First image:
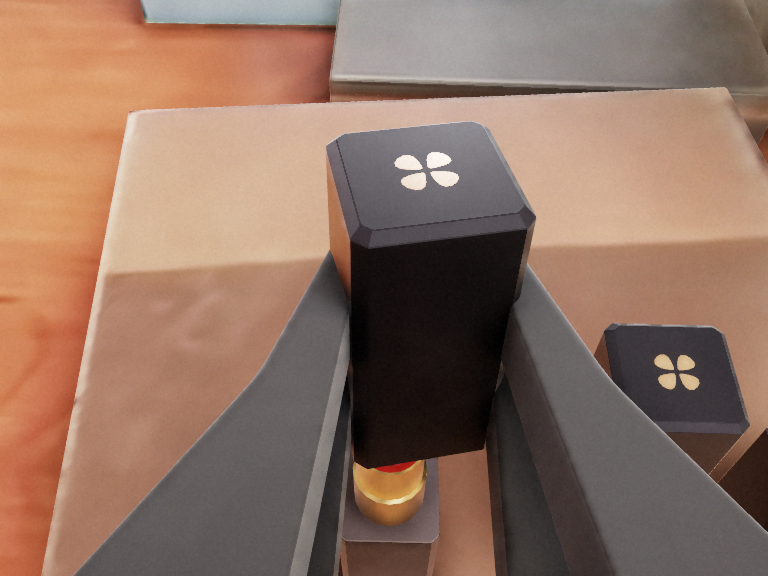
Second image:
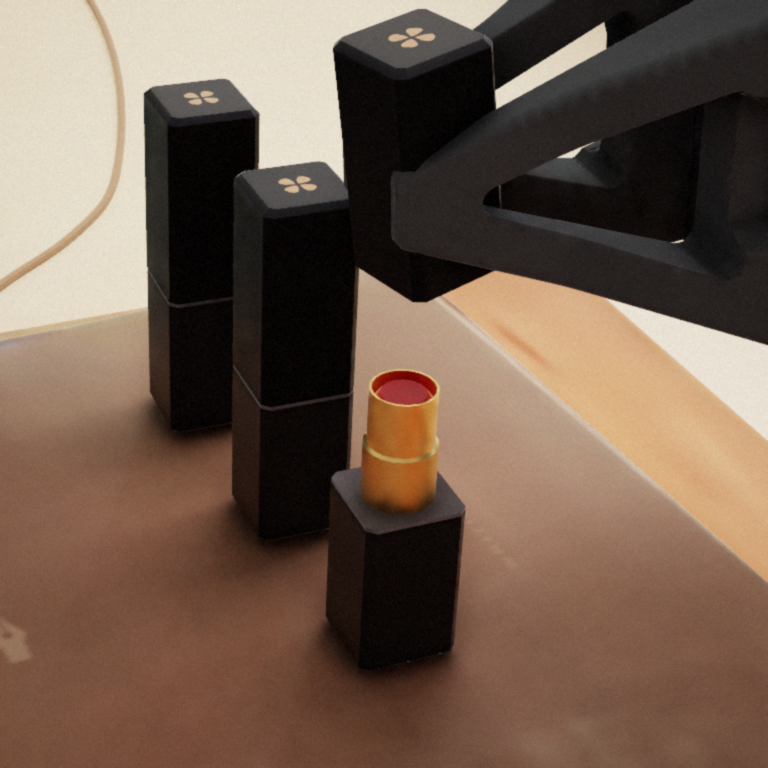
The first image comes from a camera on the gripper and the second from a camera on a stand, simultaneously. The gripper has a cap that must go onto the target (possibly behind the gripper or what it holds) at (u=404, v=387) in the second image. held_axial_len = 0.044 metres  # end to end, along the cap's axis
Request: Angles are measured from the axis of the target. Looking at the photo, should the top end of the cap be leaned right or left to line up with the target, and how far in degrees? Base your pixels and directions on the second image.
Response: Right, 7°

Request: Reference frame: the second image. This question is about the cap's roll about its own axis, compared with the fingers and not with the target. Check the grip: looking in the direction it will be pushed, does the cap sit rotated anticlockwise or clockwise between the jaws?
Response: It sits rotated anticlockwise between the jaws.

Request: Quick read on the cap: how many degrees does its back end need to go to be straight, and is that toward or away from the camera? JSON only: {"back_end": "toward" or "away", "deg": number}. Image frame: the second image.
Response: {"back_end": "away", "deg": 3}

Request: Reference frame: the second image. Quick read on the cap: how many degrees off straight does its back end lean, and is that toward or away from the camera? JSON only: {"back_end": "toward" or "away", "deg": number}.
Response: {"back_end": "toward", "deg": 3}

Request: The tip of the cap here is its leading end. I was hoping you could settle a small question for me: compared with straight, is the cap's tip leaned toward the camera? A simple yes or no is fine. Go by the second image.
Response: No

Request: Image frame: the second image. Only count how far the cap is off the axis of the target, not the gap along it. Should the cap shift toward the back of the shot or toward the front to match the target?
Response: Toward the front

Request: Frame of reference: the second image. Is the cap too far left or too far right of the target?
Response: right

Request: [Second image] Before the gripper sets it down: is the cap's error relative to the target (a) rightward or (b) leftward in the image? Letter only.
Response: a
